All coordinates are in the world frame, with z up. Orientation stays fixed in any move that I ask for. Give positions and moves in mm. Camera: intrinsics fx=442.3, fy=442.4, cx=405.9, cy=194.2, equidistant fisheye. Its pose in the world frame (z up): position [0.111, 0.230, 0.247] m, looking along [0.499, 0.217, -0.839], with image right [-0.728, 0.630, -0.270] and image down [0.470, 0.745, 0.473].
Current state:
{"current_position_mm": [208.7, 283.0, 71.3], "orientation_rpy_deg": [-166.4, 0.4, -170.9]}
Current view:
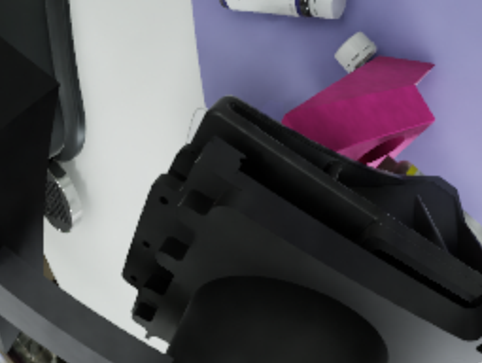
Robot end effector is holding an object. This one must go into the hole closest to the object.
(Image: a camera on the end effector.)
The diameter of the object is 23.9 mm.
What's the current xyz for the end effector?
[208.7, 283.0, 71.3]
